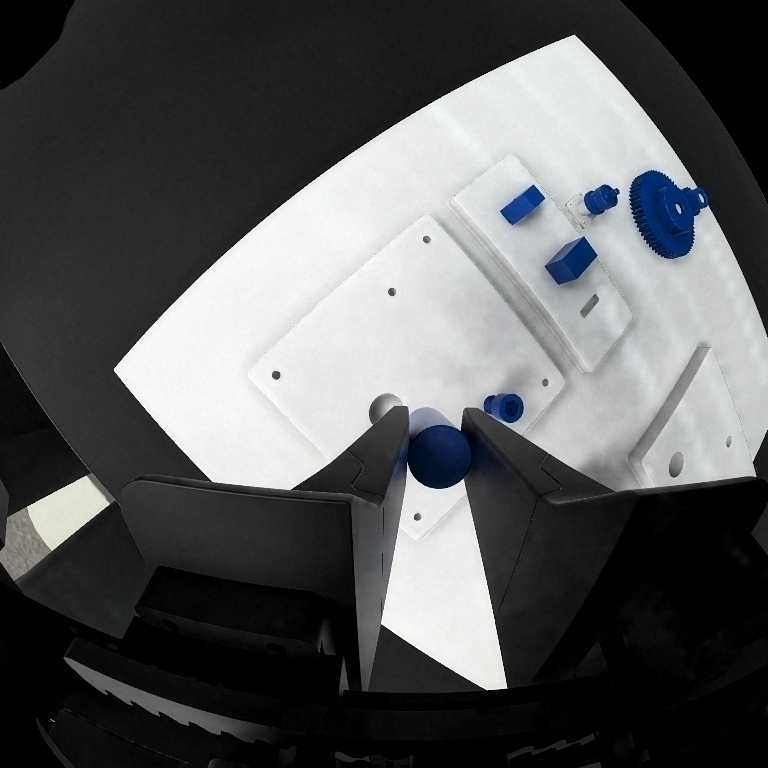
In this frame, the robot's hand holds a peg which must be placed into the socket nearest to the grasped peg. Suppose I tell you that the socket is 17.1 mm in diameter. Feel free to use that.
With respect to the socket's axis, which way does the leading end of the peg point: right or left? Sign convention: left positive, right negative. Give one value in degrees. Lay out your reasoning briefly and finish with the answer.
Leading end at [425, 429]
30 mm back along its center line: [433, 443]
If it were straight, that would be at [455, 444]
The difference has a component of 20.9 px left
At about 3.24 px/mm, that's 20.9 / 3.24 = 6.5 mm
Its rear end leans asin(6.5 / 30) = 13° that way, so its leading end points right
Answer: -13
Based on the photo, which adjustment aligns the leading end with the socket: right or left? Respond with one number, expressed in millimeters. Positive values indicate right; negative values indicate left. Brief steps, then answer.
Leading end at [425, 429], socket at [388, 413]
Gap along the axis ≈ 30.6 mm
Pushed straight in, it lands at [406, 418]
Its miss has a component of 17.3 px right
Scale that way ≈ 2.23 px/mm
Offset = 17.3 / 2.23 = 7.8 mm
Answer: -7.8
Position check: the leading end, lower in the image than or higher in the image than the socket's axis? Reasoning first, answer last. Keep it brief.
Leading end at [425, 429], socket at [388, 413]
Gap along the axis ≈ 30.6 mm
Pushed straight in, it lands at [406, 418]
Its miss has a component of 5.9 px toward the bottom of the picture
Scale that way ≈ 2.27 px/mm
Offset = 5.9 / 2.27 = 2.6 mm
Answer: Lower
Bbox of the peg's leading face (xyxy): [404, 407, 447, 450]
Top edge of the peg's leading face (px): [426, 407]
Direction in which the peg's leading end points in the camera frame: [0.03, -0.03, 1.00]
